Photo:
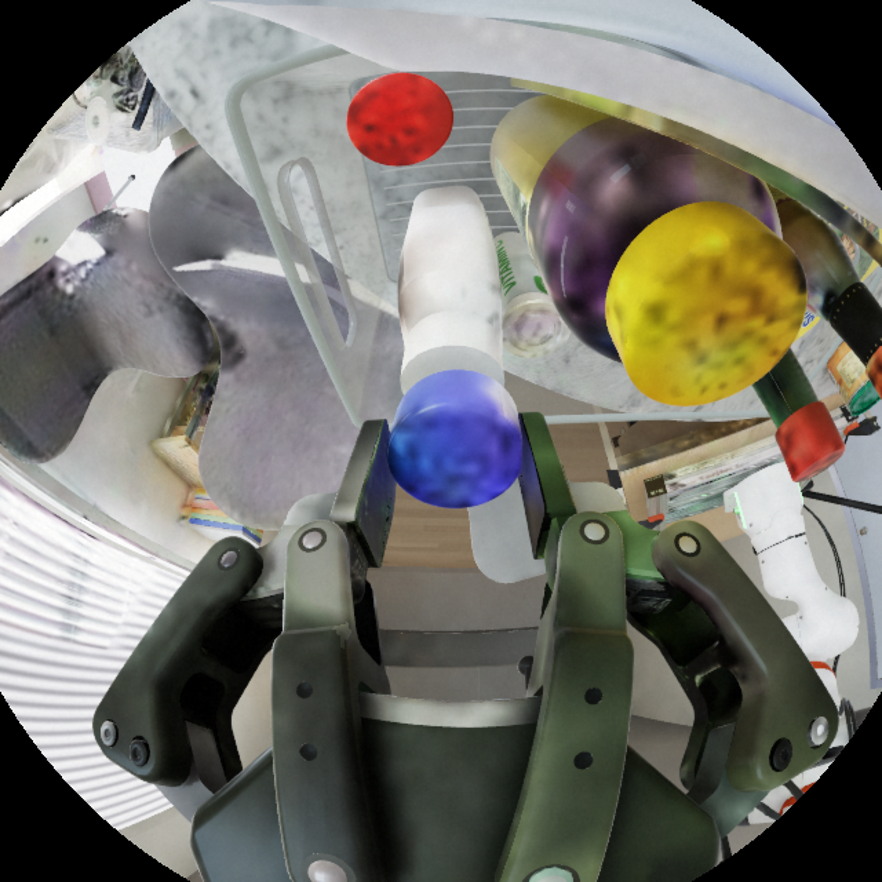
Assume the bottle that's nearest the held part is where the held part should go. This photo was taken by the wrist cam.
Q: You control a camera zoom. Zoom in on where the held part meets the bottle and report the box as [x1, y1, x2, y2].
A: [360, 260, 610, 510]
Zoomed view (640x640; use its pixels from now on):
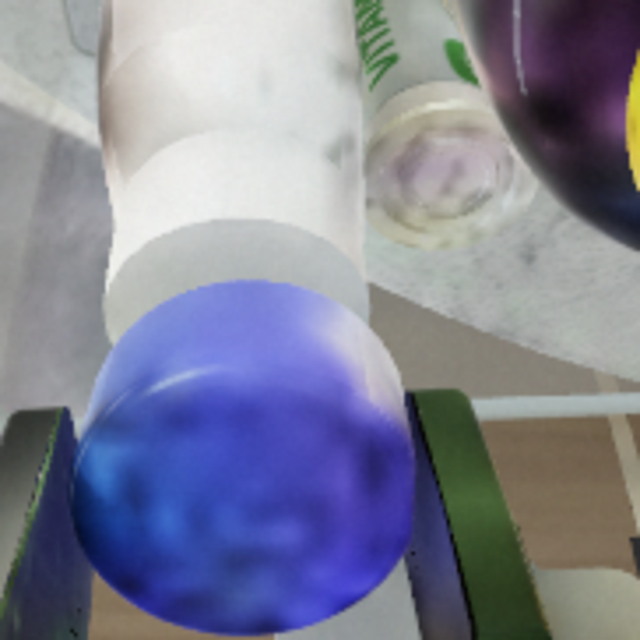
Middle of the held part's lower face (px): (247, 425)
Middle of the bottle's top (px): (238, 321)
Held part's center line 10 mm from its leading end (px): (246, 480)
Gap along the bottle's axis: 16.3 mm
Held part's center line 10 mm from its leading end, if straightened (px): (249, 497)
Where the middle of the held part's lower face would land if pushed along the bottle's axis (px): (244, 323)
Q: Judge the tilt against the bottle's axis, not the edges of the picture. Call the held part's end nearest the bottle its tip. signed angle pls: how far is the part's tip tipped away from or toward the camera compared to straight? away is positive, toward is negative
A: +18°
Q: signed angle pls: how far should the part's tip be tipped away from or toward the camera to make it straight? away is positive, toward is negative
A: -18°
